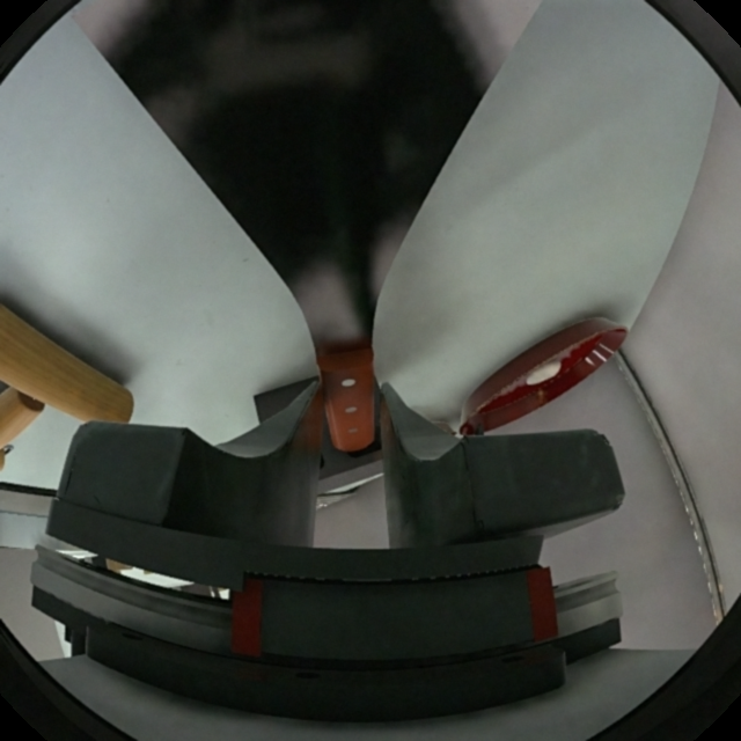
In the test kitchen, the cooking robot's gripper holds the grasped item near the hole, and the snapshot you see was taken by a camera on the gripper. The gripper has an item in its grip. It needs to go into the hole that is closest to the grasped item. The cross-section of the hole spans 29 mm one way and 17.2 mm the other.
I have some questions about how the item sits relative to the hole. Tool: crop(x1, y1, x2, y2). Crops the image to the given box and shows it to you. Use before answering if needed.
crop(290, 380, 420, 510)
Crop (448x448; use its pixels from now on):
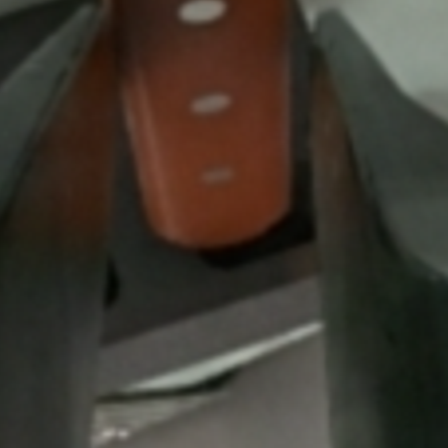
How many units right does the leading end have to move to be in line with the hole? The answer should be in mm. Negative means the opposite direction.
8.8
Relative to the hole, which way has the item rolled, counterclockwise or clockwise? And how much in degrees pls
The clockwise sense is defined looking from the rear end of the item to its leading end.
9° clockwise
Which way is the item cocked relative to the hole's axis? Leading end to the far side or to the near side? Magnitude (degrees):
1° to the near side
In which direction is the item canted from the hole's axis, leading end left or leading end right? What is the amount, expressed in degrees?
0°
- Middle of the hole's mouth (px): [262, 214]
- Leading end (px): [217, 209]
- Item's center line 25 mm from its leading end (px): [213, 167]
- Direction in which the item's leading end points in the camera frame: [-0.02, 0.48, 0.88]
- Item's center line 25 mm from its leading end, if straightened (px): [213, 169]
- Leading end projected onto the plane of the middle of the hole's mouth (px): [217, 212]
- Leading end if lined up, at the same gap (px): [262, 210]
